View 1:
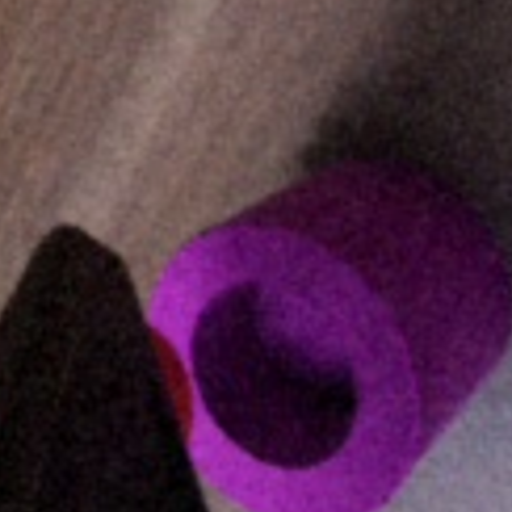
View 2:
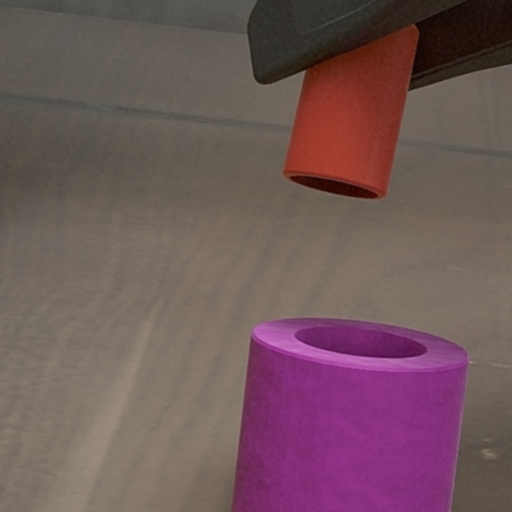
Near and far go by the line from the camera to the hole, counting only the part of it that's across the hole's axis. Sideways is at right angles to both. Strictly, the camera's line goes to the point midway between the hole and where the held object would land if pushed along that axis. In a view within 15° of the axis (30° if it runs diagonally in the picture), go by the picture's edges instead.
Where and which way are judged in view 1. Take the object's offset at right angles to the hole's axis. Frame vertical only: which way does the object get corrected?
Toward the bottom

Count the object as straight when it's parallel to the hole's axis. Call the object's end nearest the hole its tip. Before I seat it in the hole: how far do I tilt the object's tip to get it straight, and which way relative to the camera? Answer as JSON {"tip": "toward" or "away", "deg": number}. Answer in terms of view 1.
{"tip": "toward", "deg": 18.2}

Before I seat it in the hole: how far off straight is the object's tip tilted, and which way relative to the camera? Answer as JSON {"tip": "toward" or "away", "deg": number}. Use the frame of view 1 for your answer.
{"tip": "away", "deg": 18.2}

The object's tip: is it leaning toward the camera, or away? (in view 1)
away
